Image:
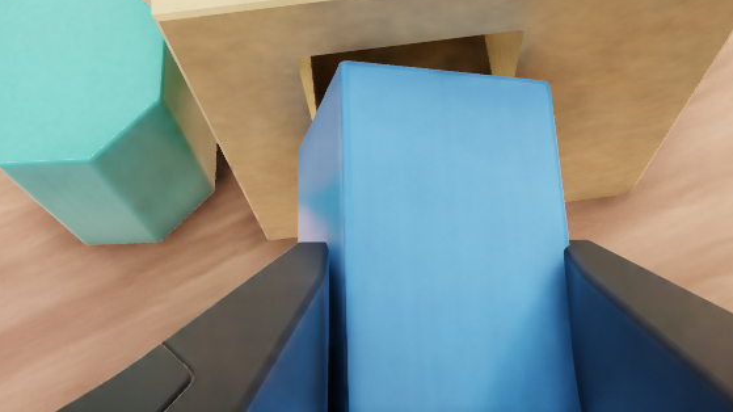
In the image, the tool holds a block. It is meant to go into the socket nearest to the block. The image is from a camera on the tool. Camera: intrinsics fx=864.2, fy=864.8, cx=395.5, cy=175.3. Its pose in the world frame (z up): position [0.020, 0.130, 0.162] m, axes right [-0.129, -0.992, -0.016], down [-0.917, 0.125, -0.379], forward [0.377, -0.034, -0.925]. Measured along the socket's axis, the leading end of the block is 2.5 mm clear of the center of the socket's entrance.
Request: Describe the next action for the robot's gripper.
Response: Swing the block's rear end 5 degrees right, pivoting on its leading end. Roll it 18 degrees counterclockwise, as seen from its rear end. Move the block 0.6 mm closer to the camera. Then push it straight in.

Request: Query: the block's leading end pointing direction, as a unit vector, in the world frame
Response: [1.00, -0.08, 0.02]

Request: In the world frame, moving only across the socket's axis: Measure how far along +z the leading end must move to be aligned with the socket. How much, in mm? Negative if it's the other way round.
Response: 0.6

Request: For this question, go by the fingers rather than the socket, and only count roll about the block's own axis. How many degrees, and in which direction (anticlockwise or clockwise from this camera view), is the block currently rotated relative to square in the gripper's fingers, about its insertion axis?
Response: 15°, clockwise

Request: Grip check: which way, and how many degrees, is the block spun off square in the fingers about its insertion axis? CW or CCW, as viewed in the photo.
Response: CW 15°

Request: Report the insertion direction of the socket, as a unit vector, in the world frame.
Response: [1.00, 0.00, 0.00]

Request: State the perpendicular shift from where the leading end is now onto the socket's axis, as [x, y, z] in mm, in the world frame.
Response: [0.0, 0.1, 0.6]

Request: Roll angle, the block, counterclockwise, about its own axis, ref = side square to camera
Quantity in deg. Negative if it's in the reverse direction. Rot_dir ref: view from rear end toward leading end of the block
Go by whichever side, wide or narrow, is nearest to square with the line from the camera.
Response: -19
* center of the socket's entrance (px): (411, 99)
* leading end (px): (414, 116)
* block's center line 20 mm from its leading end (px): (422, 254)
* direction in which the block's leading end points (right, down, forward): [-0.04, -0.93, 0.36]
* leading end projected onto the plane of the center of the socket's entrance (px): (412, 100)
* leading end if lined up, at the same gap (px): (413, 115)
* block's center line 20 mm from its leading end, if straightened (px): (435, 252)
